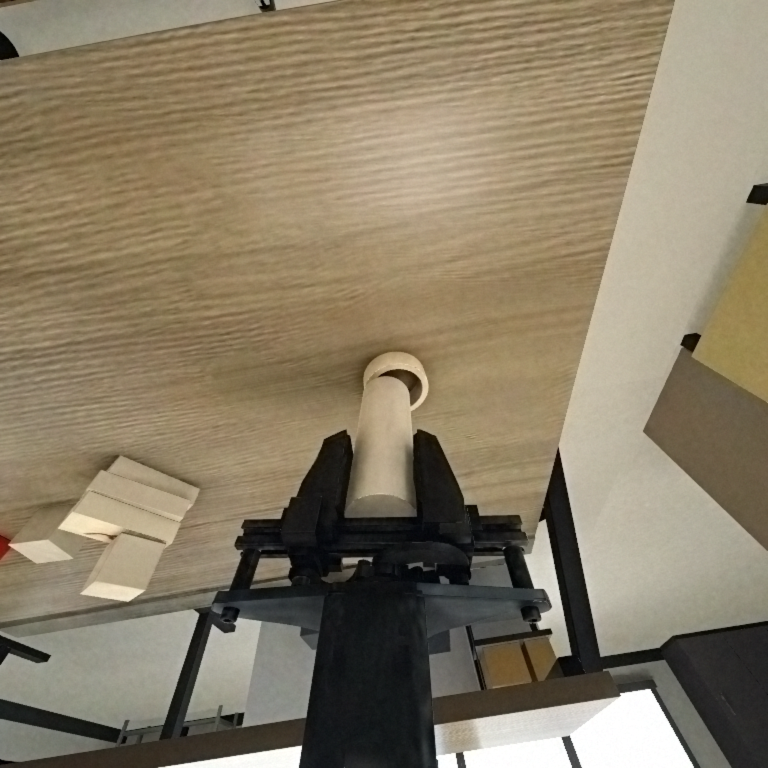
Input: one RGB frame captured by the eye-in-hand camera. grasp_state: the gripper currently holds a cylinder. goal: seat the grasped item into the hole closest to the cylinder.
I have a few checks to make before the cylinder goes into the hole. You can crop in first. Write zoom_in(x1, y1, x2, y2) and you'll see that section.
zoom_in(260, 310, 520, 570)
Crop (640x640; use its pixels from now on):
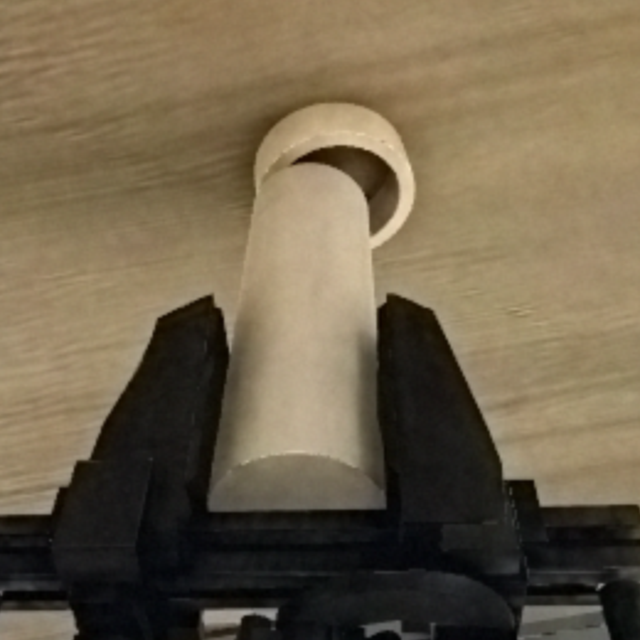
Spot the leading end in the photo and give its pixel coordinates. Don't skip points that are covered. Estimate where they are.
(310, 213)
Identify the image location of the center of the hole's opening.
(336, 199)
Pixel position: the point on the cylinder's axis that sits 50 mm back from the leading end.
(305, 345)
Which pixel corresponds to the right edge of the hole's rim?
(399, 188)
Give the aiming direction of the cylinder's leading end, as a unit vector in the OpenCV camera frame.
[0.03, -0.49, 0.87]
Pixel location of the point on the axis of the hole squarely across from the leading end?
(337, 206)
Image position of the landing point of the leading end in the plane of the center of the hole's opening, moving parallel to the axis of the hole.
(309, 205)
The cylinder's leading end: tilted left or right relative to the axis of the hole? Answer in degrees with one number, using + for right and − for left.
6
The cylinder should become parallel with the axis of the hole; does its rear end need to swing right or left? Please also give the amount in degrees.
Right, 6°
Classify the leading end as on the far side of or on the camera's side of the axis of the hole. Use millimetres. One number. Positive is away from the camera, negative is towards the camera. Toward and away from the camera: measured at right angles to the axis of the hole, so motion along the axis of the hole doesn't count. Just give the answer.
0.5
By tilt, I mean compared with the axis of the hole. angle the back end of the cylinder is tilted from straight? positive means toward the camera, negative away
+7°
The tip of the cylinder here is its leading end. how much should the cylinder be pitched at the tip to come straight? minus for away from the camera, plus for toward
+7°
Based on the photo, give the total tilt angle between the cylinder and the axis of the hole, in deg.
9°
